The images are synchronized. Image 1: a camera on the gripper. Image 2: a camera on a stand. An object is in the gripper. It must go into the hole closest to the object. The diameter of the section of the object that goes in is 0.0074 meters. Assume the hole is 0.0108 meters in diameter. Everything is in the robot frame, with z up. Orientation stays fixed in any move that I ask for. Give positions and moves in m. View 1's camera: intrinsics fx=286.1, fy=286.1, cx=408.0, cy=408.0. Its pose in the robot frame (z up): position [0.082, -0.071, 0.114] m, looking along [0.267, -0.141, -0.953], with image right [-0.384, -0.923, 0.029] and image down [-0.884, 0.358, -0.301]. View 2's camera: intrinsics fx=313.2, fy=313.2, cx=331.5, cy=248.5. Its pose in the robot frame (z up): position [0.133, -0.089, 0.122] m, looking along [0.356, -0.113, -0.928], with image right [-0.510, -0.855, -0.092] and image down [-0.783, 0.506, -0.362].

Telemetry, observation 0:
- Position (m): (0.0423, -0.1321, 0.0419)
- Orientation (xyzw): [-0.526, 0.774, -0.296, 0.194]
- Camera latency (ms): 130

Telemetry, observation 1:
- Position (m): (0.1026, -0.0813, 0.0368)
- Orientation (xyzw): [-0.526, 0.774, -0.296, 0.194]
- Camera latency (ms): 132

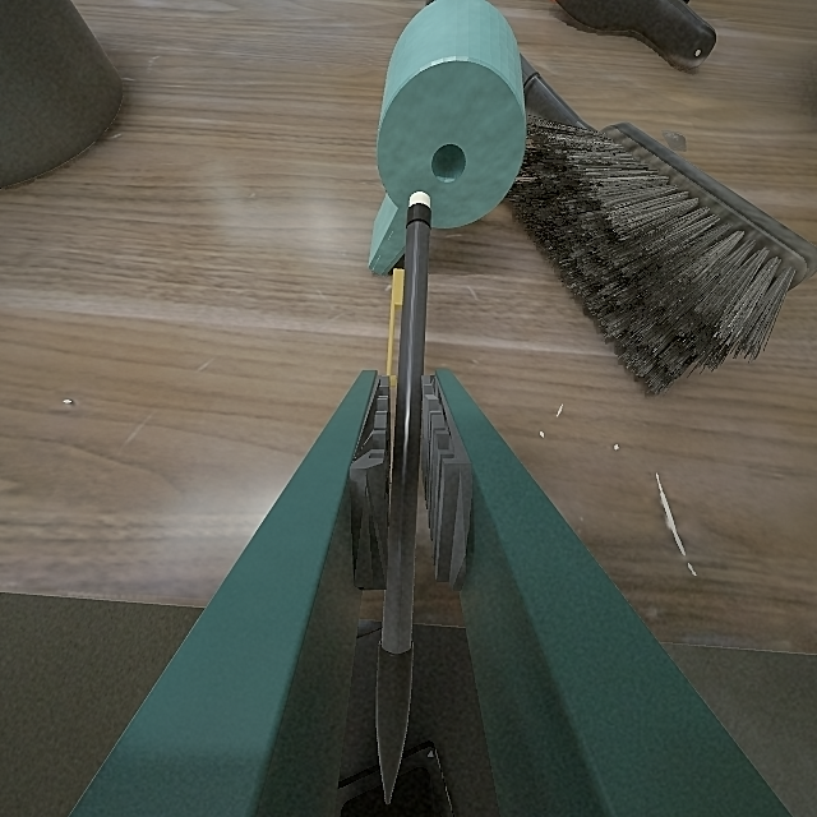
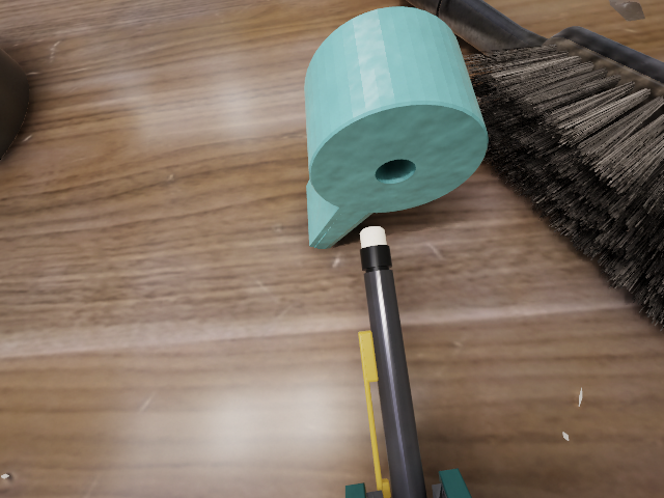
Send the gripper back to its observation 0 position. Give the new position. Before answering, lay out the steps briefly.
Now at (0.1026, -0.0813, 0.0368)
Move by (-0.0603, -0.0508, 0.0051)
x: 0.1026 - 0.0603 = 0.0423
y: -0.0813 - 0.0508 = -0.1321
z: 0.0368 + 0.0051 = 0.0419
So: (0.0423, -0.1321, 0.0419)
